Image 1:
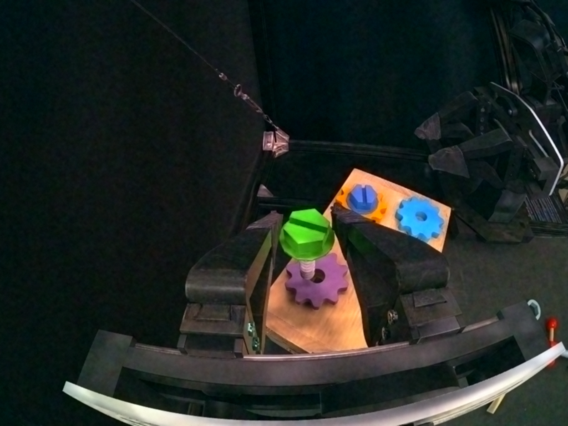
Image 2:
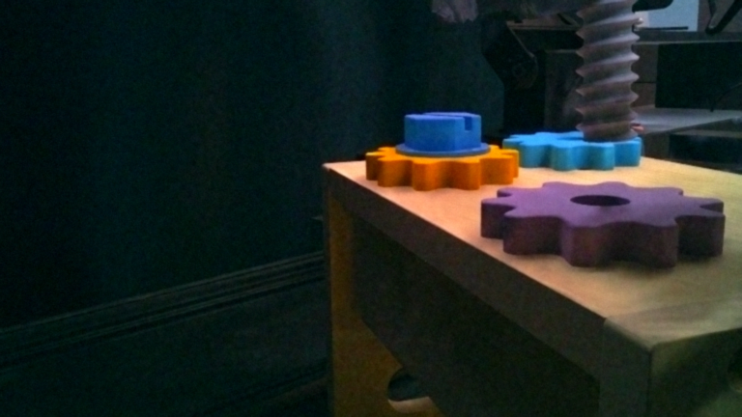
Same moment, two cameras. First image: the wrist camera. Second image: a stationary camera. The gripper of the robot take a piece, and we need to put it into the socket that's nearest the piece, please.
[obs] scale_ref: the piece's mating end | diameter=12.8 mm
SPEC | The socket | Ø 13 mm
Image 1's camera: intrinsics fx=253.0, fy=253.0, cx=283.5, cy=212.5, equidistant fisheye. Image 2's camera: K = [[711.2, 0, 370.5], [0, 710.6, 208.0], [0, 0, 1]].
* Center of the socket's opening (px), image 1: [317, 275]
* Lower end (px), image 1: [307, 273]
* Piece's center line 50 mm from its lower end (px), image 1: [307, 235]
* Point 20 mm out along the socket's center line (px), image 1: [317, 264]
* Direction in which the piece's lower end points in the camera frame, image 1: [0.08, 0.65, 0.75]
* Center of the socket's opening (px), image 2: [599, 200]
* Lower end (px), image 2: [609, 141]
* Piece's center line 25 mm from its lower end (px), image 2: [611, 21]
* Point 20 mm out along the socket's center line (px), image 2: [603, 113]
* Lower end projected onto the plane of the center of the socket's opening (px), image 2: [606, 208]
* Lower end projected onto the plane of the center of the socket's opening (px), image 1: [307, 281]

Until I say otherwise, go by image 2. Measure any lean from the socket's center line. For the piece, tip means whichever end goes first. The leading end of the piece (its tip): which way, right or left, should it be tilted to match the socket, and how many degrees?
Left, 2°

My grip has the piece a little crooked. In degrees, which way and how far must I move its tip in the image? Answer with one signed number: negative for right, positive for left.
2°

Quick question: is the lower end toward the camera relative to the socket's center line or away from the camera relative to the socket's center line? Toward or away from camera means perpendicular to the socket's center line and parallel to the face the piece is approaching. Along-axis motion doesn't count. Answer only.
Toward

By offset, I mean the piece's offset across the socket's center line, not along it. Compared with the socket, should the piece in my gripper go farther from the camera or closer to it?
It should go farther from the camera.

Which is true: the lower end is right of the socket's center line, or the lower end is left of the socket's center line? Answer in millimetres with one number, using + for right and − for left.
1.5

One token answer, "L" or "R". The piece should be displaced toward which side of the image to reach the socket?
L

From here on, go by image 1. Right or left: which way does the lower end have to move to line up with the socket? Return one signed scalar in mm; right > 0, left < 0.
7.7
